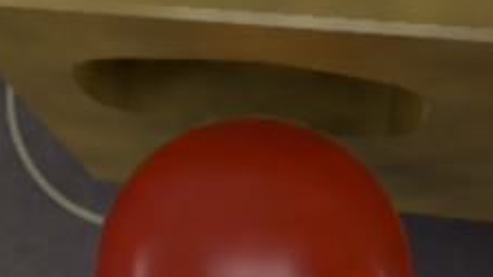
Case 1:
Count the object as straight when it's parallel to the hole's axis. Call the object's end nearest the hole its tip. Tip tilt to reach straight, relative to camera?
2° away from the camera.

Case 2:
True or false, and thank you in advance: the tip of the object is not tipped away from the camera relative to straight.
True

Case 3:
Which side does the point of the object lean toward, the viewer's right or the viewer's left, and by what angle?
The viewer's left, 12°
